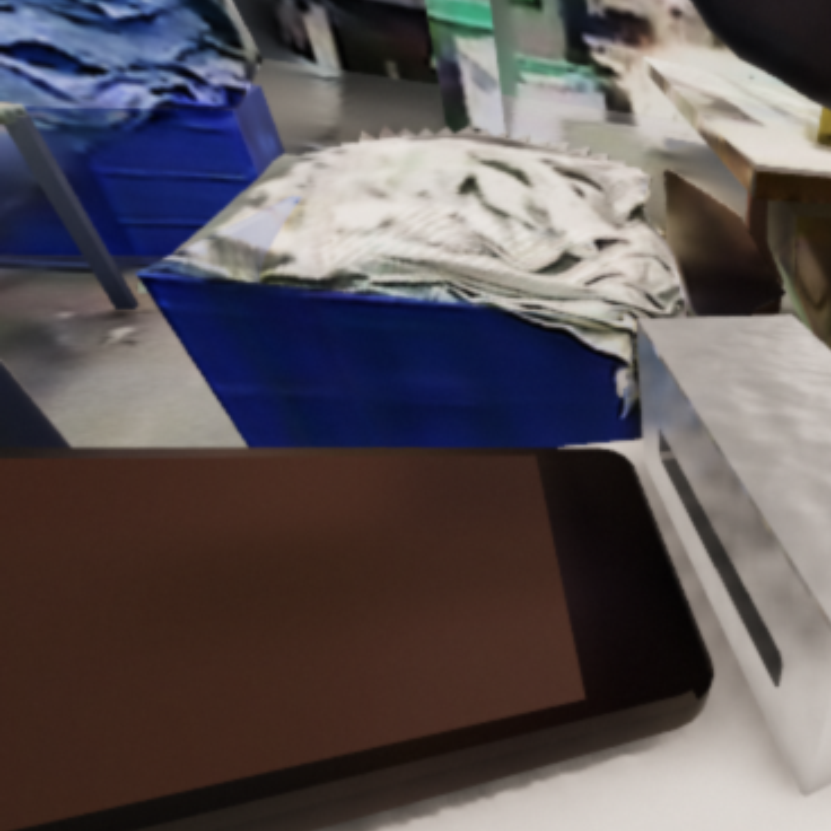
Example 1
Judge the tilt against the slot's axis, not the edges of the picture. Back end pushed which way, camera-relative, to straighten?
Away from the camera.

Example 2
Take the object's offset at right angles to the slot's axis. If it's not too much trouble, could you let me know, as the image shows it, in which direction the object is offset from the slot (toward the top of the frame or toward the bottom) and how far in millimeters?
Toward the bottom of the frame, 3 mm

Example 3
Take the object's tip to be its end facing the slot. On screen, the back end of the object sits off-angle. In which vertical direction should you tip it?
Down

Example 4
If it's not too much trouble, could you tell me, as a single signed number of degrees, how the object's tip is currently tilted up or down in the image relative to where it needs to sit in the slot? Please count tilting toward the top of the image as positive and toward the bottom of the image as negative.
-7°
